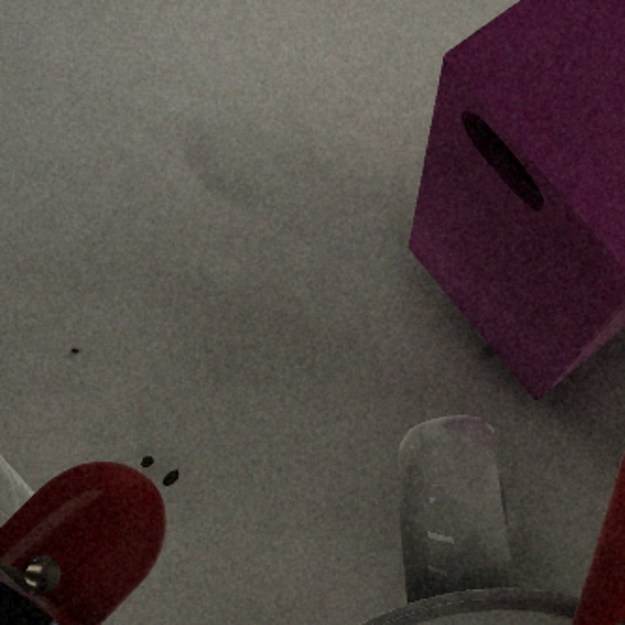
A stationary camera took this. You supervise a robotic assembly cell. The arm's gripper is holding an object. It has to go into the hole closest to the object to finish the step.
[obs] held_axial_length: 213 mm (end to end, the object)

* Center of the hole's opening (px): (502, 160)
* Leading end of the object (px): (148, 477)
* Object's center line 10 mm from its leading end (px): (91, 535)
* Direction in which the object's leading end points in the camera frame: [0.64, -0.68, 0.37]
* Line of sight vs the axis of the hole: 72 degrees
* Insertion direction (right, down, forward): [0.75, -0.59, 0.30]

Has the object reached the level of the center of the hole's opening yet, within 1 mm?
No
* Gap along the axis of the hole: 67.1 mm
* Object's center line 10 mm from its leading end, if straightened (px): (84, 527)
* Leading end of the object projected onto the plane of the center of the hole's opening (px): (526, 187)

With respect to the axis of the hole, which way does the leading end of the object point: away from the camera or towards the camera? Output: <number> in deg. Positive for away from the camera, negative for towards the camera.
5

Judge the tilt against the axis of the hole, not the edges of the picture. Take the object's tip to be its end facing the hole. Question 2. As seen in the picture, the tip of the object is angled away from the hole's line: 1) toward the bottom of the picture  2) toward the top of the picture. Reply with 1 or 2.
2

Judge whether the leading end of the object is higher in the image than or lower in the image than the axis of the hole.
Lower

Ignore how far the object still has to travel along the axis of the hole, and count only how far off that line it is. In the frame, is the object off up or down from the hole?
down
